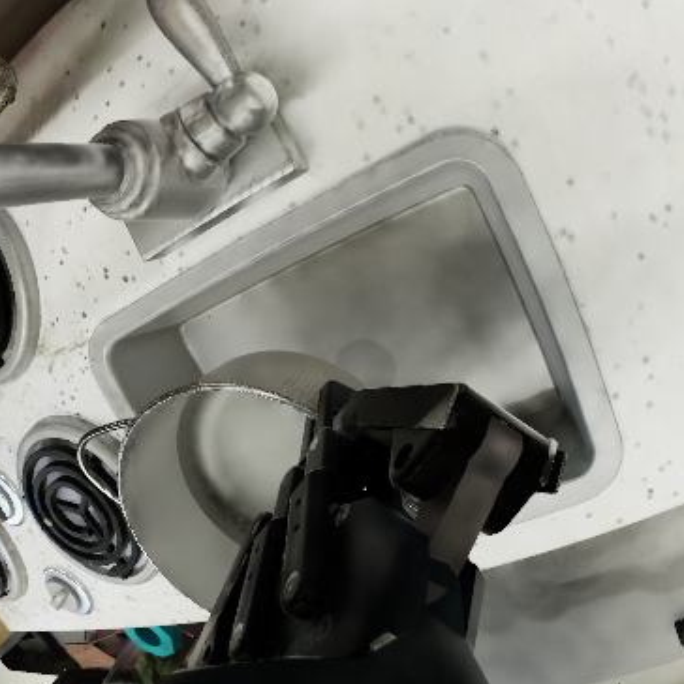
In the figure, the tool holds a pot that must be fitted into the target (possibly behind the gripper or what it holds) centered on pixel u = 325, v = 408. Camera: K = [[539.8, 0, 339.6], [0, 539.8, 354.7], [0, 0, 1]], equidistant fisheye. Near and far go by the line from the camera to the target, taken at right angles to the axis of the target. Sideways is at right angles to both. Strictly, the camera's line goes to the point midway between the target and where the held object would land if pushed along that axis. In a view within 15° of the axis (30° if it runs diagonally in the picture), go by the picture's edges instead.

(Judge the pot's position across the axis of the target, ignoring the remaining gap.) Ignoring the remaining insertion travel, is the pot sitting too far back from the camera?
Yes.
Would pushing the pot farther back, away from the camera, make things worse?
Yes
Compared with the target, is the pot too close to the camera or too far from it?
Too far
